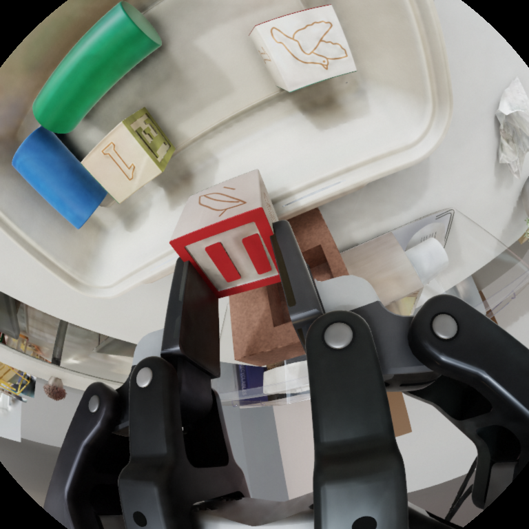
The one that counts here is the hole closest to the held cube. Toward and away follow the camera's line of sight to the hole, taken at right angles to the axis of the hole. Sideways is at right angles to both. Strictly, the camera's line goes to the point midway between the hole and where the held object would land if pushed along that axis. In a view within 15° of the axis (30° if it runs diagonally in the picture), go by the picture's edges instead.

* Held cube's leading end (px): (250, 261)
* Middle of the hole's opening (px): (298, 284)
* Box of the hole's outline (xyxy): [263, 244, 342, 327]
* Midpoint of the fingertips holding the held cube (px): (240, 257)
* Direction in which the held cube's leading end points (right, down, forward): [0.33, 0.67, 0.67]
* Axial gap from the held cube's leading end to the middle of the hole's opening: 31.5 mm
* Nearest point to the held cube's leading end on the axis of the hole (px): (270, 250)
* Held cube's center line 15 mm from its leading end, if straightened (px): (229, 240)
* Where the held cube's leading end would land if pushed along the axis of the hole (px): (282, 292)

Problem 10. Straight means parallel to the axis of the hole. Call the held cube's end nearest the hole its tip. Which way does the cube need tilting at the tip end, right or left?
Right

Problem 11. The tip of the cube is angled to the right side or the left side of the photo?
It is angled to the left side.

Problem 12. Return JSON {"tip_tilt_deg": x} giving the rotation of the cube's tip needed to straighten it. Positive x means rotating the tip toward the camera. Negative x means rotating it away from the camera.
{"tip_tilt_deg": -5}

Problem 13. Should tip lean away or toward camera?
away

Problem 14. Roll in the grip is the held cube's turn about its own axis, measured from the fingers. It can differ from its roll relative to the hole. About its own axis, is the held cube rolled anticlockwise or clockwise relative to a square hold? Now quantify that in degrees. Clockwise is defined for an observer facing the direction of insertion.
5° clockwise
